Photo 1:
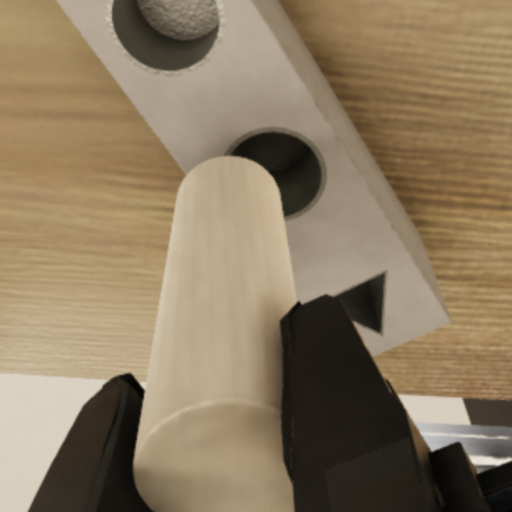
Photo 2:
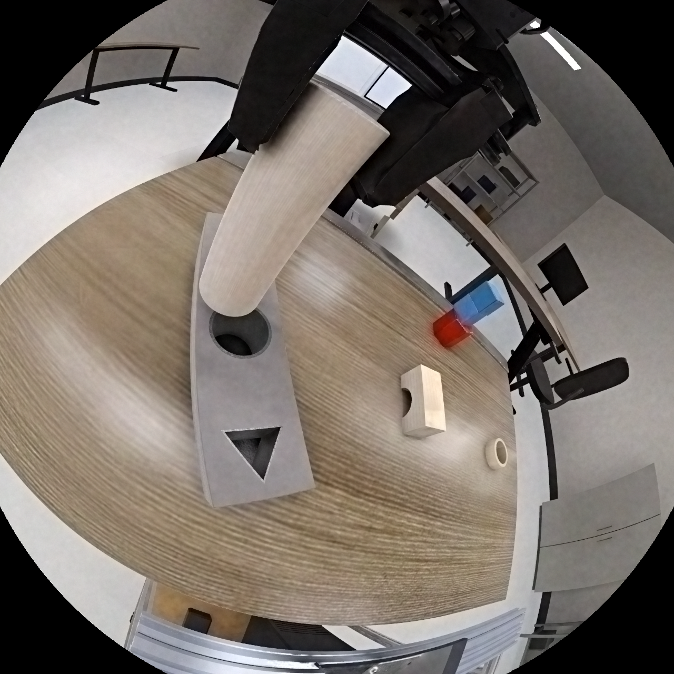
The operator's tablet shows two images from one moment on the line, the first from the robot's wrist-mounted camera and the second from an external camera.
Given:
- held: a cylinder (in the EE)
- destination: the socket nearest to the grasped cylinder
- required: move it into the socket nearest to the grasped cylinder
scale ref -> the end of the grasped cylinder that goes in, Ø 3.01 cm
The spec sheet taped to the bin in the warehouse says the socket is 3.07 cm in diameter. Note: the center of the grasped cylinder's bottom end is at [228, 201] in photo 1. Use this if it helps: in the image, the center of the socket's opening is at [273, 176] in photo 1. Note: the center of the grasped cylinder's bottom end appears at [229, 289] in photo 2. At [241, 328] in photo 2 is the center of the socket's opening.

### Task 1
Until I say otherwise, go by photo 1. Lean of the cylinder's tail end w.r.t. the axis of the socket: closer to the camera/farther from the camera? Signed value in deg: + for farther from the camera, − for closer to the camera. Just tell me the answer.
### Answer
-2

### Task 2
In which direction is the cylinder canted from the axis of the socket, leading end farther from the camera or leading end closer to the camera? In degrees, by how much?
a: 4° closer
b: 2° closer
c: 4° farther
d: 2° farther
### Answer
d
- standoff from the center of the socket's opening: 20 mm
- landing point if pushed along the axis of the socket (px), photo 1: [233, 170]

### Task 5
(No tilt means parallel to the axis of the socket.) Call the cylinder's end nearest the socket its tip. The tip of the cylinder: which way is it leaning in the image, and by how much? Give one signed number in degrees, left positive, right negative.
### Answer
4°

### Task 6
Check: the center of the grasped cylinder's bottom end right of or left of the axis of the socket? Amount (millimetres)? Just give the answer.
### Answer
13 mm left
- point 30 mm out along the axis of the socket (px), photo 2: [257, 292]
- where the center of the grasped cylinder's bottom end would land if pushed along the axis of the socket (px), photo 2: [222, 313]
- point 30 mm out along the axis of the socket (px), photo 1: [272, 227]
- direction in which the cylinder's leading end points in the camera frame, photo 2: [-0.58, 0.46, 0.67]

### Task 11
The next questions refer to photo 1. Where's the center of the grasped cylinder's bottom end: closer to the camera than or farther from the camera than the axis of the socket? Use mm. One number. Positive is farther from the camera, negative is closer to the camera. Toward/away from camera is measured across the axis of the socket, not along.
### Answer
-1

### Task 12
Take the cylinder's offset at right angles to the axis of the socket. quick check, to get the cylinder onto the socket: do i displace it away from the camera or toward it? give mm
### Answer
away from the camera, 1 mm
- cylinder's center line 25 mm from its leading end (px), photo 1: [229, 249]
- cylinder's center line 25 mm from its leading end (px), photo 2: [248, 252]
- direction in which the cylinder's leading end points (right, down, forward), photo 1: [-0.06, -0.39, 0.92]
